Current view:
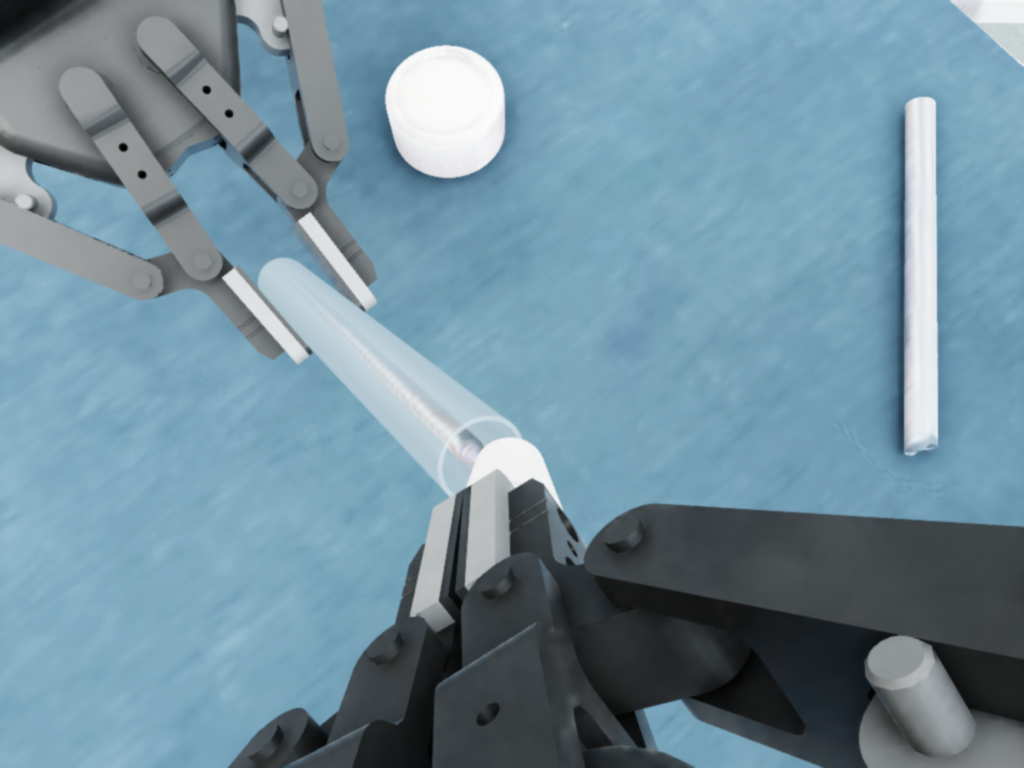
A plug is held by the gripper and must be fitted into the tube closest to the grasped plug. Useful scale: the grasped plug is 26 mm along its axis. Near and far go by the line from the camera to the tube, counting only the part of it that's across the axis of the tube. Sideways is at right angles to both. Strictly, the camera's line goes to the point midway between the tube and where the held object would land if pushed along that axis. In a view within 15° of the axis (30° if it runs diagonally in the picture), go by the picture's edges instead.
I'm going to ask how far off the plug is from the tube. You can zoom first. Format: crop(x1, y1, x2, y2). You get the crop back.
crop(420, 360, 600, 540)
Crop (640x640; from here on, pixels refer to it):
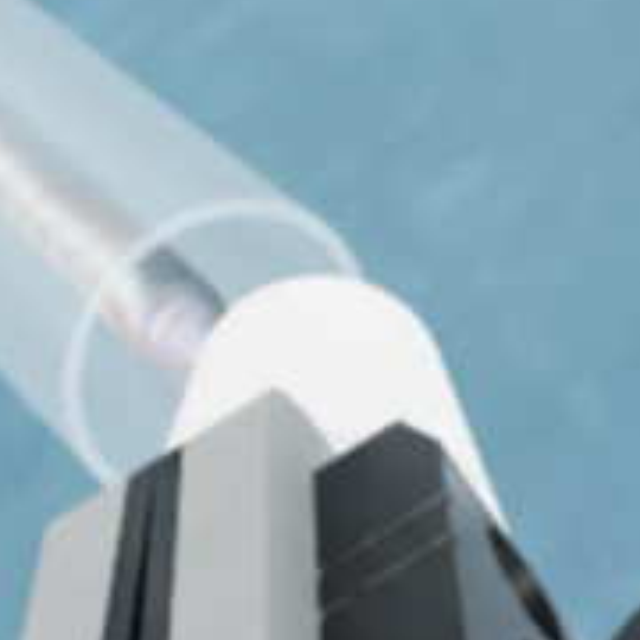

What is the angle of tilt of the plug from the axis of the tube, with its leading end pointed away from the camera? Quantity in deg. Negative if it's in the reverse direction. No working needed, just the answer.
19

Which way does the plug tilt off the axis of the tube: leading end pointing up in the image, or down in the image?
Up

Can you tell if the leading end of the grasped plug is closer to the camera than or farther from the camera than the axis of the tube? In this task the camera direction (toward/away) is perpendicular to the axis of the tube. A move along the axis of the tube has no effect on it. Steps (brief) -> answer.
Leading end at [319, 385], tube at [224, 361]
Gap along the axis ≈ 5.8 mm
Pushed straight in, it lands at [276, 349]
Its miss has a component of 32.8 px farther from the camera
Scale that way ≈ 13.14 px/mm
Offset = 32.8 / 13.14 = 2.5 mm
=> Farther
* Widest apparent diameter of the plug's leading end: 253 px
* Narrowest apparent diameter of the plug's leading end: 227 px
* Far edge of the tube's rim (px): [315, 439]
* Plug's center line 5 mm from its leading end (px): [319, 423]
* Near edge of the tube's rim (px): [126, 278]
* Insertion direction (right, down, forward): [-0.46, -0.30, 0.83]
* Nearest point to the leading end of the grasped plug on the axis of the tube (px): [265, 397]
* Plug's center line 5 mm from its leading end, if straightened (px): [358, 418]
